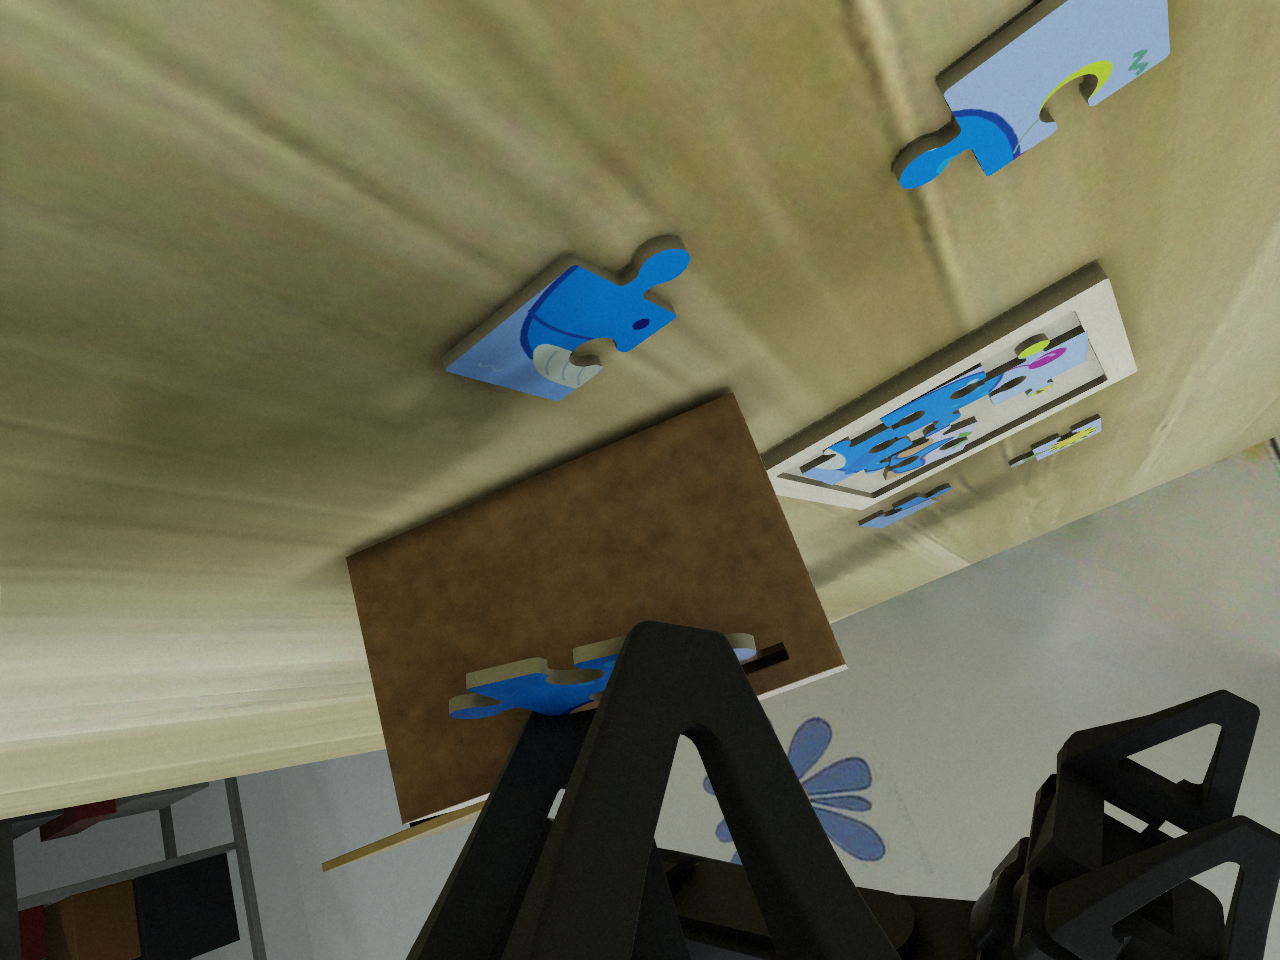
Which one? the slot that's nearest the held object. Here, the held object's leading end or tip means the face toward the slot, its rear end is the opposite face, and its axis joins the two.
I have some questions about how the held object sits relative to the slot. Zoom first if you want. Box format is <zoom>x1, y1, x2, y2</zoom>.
<zoom>450, 520, 860, 930</zoom>
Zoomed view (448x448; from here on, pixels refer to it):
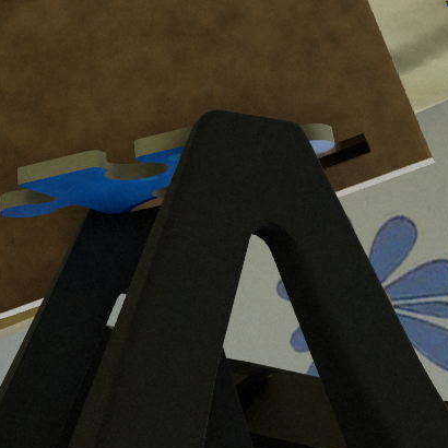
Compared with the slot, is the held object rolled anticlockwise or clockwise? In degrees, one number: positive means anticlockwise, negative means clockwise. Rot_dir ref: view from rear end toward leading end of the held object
-8
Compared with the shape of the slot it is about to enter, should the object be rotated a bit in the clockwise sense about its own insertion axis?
No
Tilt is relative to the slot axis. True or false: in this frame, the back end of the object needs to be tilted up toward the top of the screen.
False
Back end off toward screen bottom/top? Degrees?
Toward screen top, 9°
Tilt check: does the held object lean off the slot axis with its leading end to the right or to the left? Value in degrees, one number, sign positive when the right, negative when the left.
6
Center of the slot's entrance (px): x=235, y=190
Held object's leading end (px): x=196, y=190
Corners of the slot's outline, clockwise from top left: x=108, y=227, x=363, y=133, x=370, y=151, x=113, y=246
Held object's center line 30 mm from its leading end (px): x=115, y=153
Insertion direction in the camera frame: [0.26, 0.25, 0.93]
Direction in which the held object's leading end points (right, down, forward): [0.35, 0.39, 0.85]
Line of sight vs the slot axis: 13°
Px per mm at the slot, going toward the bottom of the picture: 5.3
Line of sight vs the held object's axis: 23°
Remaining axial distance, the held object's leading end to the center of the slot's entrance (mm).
Hard to tell when looking along the axis: probably 20 to 39 mm. A look from the side would help.
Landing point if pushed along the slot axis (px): x=238, y=190
